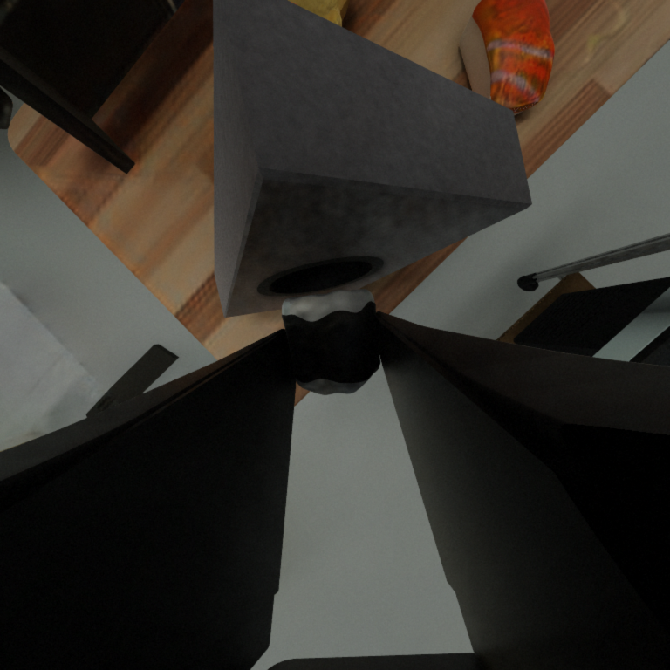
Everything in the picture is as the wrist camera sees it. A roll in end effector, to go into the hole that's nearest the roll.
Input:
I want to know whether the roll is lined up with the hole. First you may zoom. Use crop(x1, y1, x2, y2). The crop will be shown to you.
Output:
crop(220, 250, 400, 430)
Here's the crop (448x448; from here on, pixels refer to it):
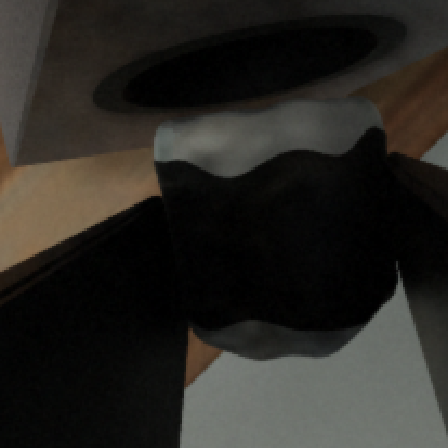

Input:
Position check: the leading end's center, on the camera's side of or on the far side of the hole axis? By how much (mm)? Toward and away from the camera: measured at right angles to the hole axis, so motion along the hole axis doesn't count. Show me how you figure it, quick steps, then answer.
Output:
Leading end at x=262, y=107, hole at x=251, y=73
Gap along the axis ≈ 5.3 mm
Pushed straight in, it lands at x=254, y=71
Its miss has a component of 1.3 px towards the camera
Scale that way ≈ 1.56 px/mm
Offset = 1.3 / 1.56 = 0.8 mm
Answer: 0.8 mm to the camera's side

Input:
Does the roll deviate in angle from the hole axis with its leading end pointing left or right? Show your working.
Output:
Leading end at x=262, y=107
30 mm back along its center line: x=290, y=305
If it were straight, that would be at x=306, y=306
The difference has a component of 15.2 px left
At about 6.66 px/mm, that's 15.2 / 6.66 = 2.3 mm
Its tail end leans asin(2.3 / 30) = 4° that way, so its leading end points right
Answer: right

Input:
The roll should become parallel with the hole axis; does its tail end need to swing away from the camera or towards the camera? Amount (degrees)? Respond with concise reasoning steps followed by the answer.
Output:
Leading end at x=262, y=107
30 mm back along its center line: x=290, y=305
If it were straight, that would be at x=306, y=306
The difference has a component of 3.4 px away from the camera
At about 1.21 px/mm, that's 3.4 / 1.21 = 2.8 mm
Its tail end leans asin(2.8 / 30) = 5° that way, so its leading end points towards the camera
Answer: 5 degrees towards

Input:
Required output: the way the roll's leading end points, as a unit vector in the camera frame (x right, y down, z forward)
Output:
[-0.14, -0.98, -0.11]

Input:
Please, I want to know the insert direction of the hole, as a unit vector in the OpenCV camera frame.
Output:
[-0.22, -0.98, -0.02]

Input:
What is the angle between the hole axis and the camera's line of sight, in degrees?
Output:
77

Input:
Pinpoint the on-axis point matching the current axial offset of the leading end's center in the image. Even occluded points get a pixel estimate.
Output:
x=258, y=108
